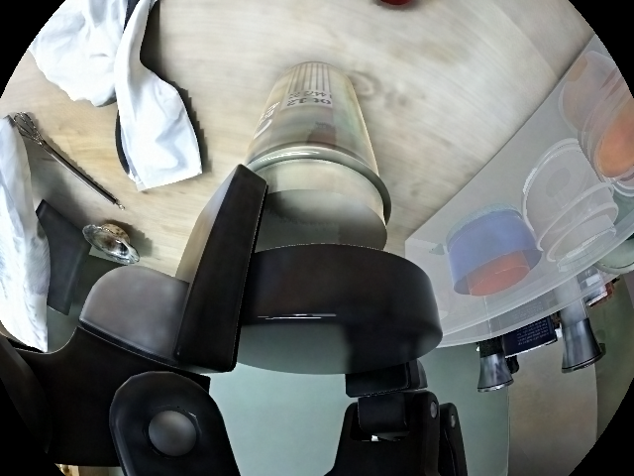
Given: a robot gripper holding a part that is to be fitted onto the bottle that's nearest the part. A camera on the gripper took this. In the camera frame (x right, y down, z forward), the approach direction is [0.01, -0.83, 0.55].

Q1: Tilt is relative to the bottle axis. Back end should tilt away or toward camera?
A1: away
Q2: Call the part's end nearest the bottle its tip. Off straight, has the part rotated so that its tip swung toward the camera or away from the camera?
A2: Away from the camera
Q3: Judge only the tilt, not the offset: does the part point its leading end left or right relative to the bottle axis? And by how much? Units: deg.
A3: 0.3 degrees right
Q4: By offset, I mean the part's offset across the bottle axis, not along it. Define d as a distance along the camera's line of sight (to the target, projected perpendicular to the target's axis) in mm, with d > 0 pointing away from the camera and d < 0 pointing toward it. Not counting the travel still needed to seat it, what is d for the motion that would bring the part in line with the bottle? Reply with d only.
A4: 4.1
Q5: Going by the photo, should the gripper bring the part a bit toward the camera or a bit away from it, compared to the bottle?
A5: A bit away from the camera, 4.1 mm.
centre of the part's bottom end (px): [322, 311]
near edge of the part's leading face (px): [328, 242]
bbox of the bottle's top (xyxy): [226, 188, 385, 278]
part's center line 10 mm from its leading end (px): [322, 353]
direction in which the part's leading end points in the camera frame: [0.01, -0.76, 0.65]
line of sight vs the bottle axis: 58.6 degrees
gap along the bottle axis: 1.98 cm
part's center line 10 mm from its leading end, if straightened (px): [322, 354]
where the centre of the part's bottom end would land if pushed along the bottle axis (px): [321, 238]
